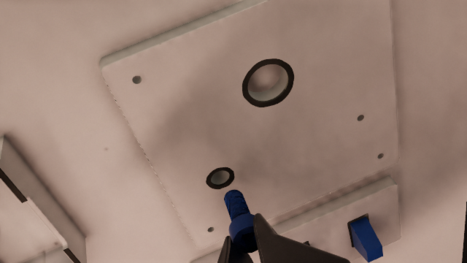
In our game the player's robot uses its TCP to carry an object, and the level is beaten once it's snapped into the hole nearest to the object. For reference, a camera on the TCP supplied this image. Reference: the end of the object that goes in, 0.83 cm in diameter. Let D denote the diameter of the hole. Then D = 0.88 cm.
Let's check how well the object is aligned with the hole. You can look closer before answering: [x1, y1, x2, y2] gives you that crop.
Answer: [170, 123, 310, 263]
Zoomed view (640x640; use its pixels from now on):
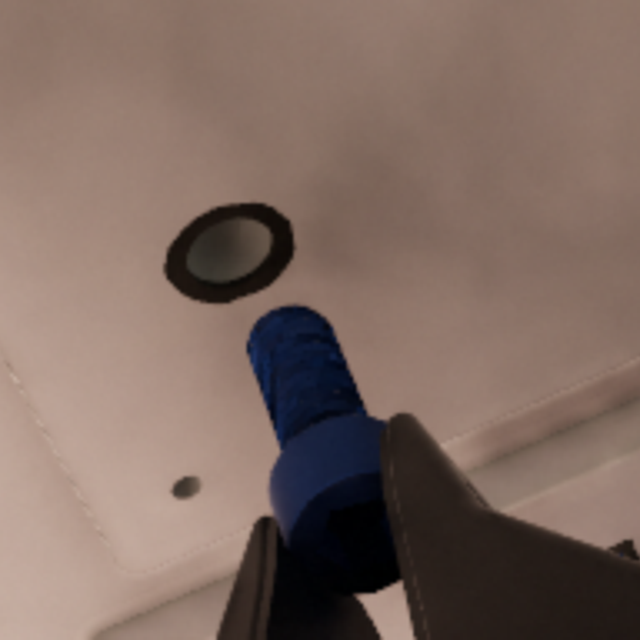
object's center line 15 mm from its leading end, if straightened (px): (339, 456)
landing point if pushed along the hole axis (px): (254, 258)
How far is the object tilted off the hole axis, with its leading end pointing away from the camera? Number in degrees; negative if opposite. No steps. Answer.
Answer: 10
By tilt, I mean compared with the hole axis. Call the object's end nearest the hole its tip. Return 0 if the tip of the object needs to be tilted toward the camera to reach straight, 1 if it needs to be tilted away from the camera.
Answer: 0
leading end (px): (290, 341)
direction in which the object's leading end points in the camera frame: [-0.22, -0.44, 0.87]
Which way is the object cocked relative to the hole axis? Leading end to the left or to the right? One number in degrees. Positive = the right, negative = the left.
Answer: 1
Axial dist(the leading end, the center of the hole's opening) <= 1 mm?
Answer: no
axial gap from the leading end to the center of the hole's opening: 12 mm
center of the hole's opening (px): (230, 253)
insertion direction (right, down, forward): [-0.29, -0.57, 0.77]
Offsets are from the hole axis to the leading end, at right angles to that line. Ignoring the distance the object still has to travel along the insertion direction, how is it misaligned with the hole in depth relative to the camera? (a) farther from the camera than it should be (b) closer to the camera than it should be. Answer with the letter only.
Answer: a
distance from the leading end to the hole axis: 3 mm
